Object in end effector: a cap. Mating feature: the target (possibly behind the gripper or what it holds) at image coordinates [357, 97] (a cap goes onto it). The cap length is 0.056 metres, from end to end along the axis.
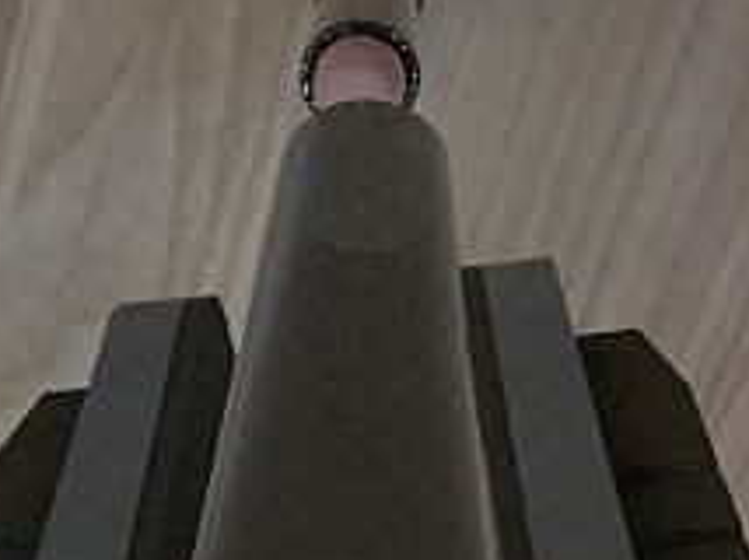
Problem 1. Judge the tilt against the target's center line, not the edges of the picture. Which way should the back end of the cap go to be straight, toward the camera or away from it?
Toward the camera, by 4°.

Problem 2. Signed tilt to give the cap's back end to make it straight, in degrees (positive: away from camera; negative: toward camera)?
-4°

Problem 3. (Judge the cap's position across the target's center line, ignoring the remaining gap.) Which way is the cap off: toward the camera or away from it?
Away from the camera, 1.7 mm.

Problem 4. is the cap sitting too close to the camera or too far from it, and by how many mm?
too far from the camera, 1.7 mm

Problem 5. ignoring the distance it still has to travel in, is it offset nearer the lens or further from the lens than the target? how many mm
further from the lens, 1.7 mm

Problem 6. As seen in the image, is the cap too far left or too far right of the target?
Too far right
